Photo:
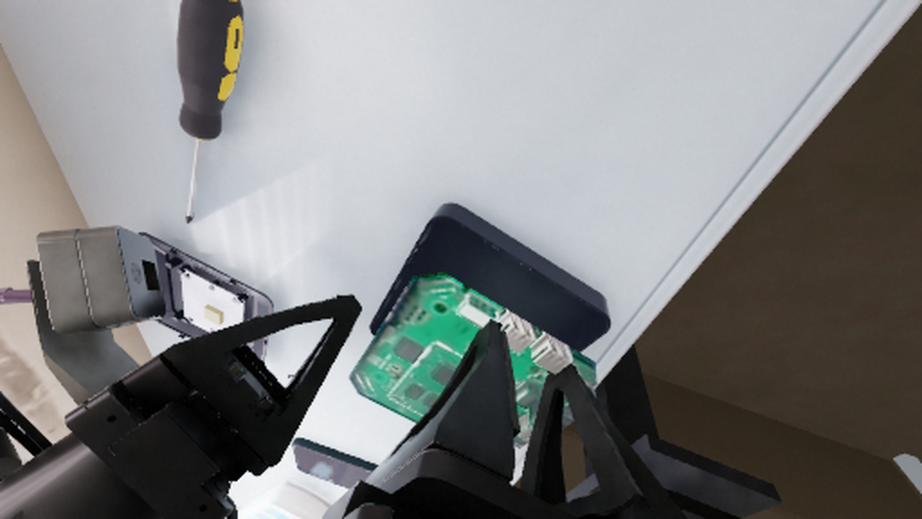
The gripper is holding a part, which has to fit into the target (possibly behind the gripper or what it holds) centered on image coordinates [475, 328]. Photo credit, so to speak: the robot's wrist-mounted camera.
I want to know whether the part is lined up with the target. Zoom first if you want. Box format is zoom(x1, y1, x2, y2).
zoom(290, 90, 680, 480)
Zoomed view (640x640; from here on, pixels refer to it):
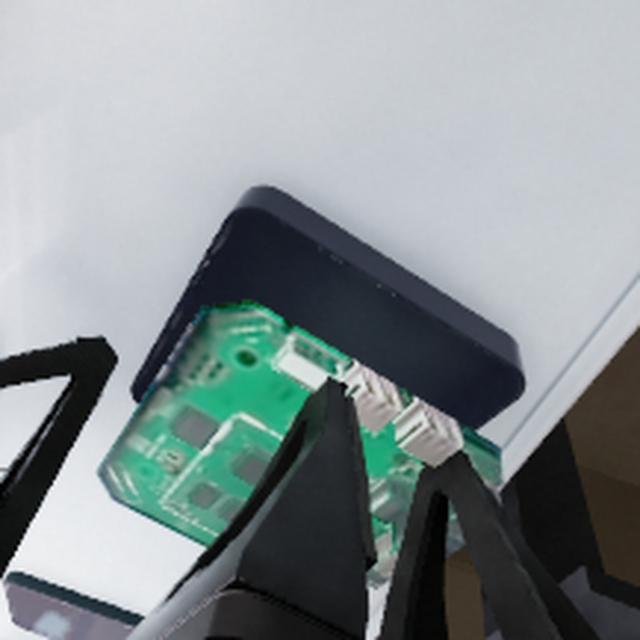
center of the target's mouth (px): (304, 391)
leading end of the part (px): (284, 474)
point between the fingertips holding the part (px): (385, 423)
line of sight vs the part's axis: 51°
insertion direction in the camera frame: [0.23, -0.53, 0.81]
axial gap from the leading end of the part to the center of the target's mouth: 30.3 mm
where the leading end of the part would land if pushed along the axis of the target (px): (303, 406)
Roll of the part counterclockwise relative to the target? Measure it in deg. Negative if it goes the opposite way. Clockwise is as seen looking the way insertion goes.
-1
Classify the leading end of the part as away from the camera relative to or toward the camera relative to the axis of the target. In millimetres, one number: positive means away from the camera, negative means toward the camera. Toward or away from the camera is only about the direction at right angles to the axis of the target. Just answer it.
7.4
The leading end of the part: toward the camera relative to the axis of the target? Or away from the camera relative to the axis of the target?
away
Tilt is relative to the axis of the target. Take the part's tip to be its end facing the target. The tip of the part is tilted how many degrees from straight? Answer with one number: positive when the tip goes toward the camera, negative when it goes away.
-3°
